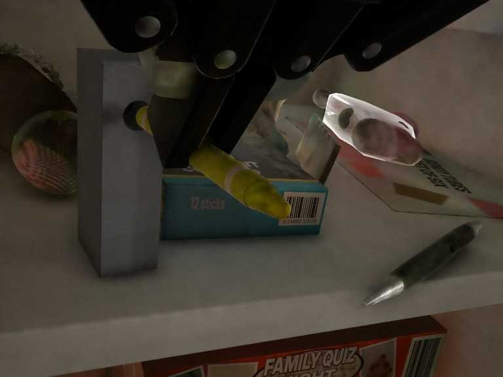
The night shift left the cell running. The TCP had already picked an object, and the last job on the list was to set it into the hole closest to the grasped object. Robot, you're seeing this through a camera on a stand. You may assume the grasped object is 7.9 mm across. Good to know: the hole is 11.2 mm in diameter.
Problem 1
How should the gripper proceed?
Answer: Shift the object 1.8 mm toward the bottom of the picture. Then push it straight in.

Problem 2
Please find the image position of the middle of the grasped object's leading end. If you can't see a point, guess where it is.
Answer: (145, 115)

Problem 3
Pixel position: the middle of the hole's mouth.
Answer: (138, 115)

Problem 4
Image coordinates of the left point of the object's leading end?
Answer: (134, 117)

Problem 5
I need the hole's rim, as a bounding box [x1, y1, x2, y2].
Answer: [123, 100, 153, 131]

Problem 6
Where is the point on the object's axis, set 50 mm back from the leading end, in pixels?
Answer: (209, 160)

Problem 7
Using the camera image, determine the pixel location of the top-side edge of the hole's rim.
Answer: (137, 100)

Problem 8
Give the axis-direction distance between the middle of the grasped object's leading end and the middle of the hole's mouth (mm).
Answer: 6.8 mm
